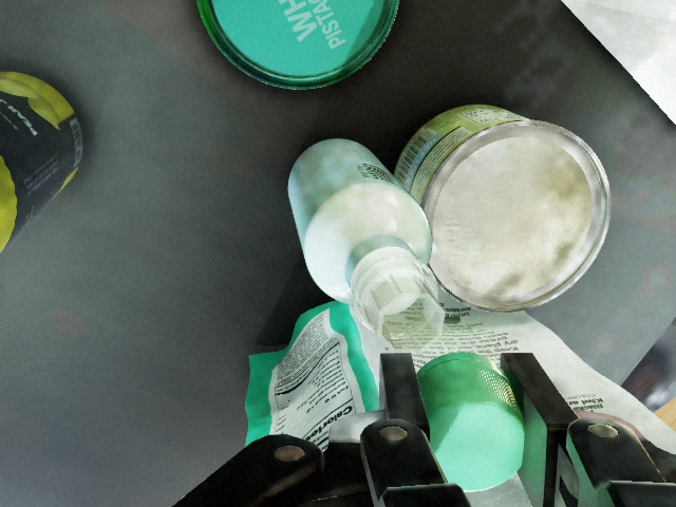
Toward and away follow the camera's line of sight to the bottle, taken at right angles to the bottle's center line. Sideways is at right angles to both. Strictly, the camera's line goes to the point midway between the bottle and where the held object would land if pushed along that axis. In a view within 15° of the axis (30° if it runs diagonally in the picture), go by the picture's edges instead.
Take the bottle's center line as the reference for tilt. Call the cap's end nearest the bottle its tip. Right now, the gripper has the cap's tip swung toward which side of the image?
Right
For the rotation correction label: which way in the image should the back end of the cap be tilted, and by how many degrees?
Right, 8°
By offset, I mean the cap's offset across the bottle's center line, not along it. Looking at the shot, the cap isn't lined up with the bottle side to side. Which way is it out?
Right
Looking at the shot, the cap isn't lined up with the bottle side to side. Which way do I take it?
Left
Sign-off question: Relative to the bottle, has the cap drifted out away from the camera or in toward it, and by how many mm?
Out away from the camera, 5.1 mm
